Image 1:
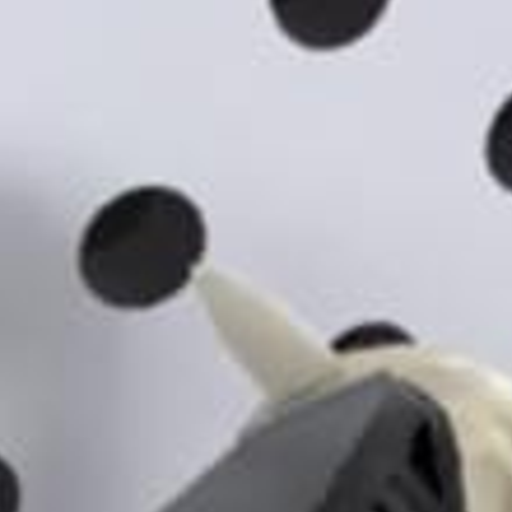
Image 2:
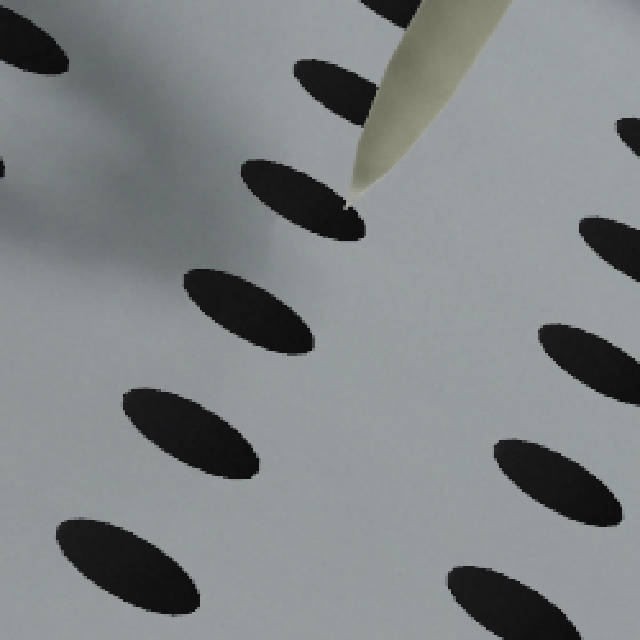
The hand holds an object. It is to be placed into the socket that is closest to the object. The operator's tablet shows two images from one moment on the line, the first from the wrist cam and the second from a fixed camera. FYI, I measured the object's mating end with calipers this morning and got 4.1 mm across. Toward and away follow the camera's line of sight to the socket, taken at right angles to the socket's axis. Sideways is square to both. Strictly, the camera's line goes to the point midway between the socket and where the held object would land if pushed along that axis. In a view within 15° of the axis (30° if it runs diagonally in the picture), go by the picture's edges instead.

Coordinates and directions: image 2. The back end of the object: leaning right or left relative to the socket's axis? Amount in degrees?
1° right
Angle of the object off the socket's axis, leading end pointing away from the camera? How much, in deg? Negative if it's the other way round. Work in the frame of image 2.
1
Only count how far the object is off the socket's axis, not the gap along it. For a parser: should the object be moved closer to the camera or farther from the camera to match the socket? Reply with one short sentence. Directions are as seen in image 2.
It should be moved closer to the camera.
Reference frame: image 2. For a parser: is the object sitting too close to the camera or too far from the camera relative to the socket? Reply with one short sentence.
It is too far from the camera.
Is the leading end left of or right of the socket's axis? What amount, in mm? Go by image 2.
2.3 mm right
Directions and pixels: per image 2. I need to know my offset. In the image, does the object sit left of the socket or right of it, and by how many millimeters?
Right of it, 2.3 mm
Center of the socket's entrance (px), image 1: (143, 248)
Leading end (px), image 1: (189, 263)
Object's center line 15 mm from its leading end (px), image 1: (276, 354)
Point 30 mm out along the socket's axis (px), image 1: (306, 434)
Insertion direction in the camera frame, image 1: [-0.46, -0.37, 0.81]
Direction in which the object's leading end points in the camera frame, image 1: [-0.47, -0.37, 0.80]
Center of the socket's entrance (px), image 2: (249, 311)
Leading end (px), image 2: (343, 211)
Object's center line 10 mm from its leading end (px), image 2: (413, 92)
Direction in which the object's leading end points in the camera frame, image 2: [-0.47, 0.80, 0.38]
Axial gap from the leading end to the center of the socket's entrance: 9.2 mm
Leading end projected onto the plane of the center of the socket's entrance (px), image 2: (282, 319)
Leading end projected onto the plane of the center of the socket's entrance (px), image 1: (144, 213)
